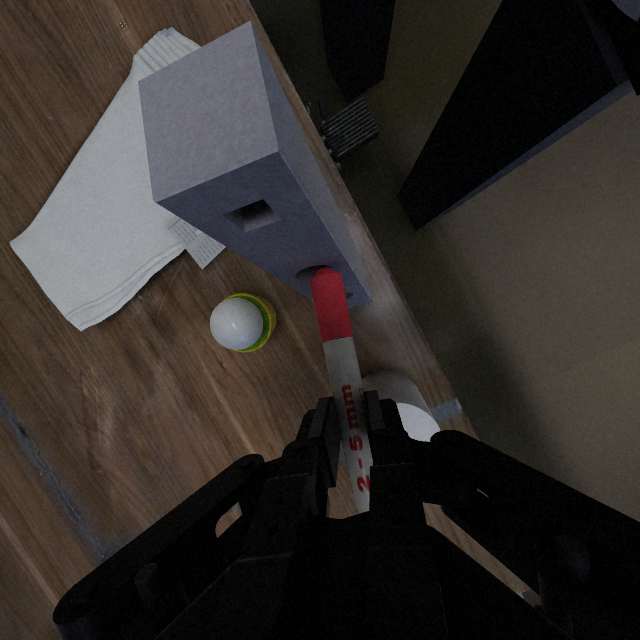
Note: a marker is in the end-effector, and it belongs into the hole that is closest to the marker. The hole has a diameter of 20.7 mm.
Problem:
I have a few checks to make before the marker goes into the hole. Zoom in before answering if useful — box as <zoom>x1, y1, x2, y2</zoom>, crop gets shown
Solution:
<zoom>240, 200, 430, 390</zoom>
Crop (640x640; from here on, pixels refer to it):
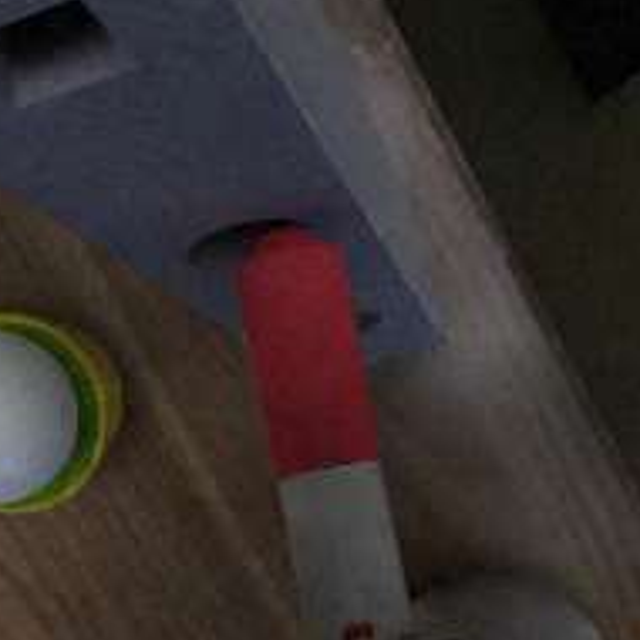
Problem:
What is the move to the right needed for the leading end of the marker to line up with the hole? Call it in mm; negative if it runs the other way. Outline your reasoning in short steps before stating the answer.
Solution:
Leading end at [282, 238], hole at [247, 245]
Gap along the axis ≈ 1.5 mm
Pushed straight in, it lands at [280, 229]
Its miss has a component of 35.7 px to the right
Scale that way ≈ 6.18 px/mm
Offset = 35.7 / 6.18 = 5.8 mm
Answer: -5.8
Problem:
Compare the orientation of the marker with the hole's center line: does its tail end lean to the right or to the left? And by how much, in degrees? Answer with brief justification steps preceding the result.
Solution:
Leading end at [282, 238]
50 mm back along its center line: [344, 548]
If it were straight, that would be at [353, 546]
The difference has a component of 10.1 px to the left
At about 6.65 px/mm, that's 10.1 / 6.65 = 1.5 mm
Its tail end leans asin(1.5 / 50) = 2° that way, so its leading end points to the right
Answer: Left, 2°
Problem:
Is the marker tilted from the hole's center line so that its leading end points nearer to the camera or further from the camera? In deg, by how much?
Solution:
Further, 1°
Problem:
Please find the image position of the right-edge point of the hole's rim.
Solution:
[309, 231]
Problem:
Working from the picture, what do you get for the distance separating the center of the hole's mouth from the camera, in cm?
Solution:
17.4 cm
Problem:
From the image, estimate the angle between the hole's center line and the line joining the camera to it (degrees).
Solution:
71°
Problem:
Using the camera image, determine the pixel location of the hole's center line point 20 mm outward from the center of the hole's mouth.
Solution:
[273, 361]
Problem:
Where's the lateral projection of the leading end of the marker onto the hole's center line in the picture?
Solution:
[249, 253]
